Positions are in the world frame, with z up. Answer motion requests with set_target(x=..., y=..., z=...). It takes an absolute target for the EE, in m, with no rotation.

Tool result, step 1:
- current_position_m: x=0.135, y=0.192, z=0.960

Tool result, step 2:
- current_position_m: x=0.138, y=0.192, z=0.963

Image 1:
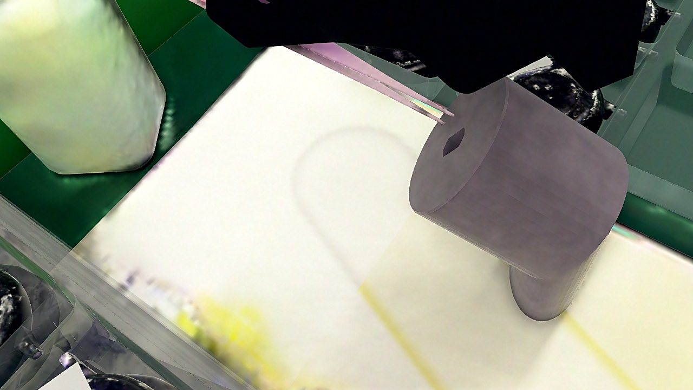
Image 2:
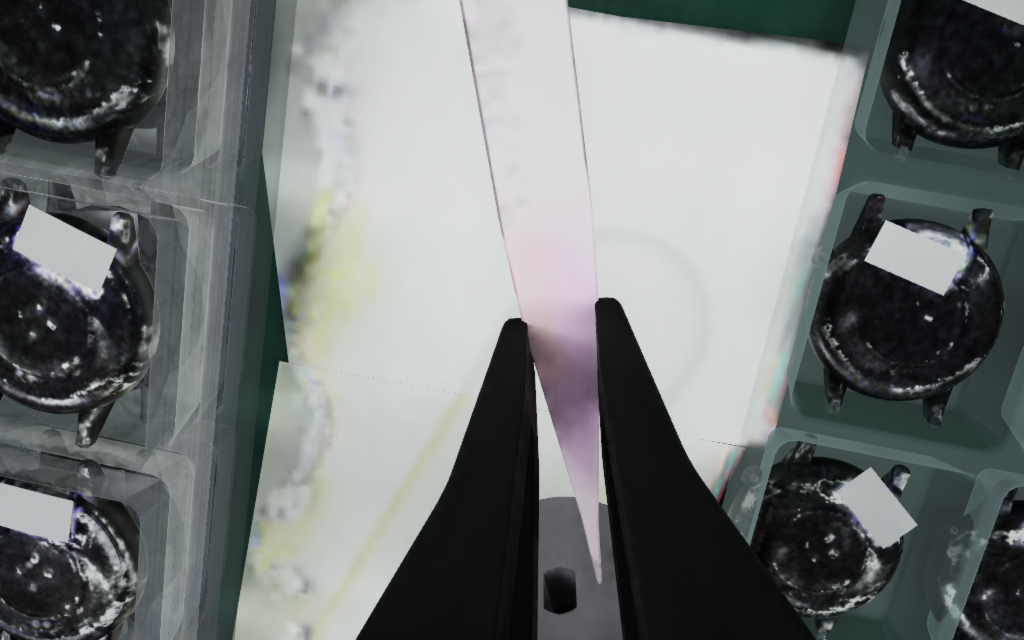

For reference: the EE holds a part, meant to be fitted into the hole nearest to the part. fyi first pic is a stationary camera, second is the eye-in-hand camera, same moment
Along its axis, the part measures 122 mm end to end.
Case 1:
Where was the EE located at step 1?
x=0.135, y=0.192, z=0.960

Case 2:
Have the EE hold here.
set_target(x=0.138, y=0.192, z=0.963)
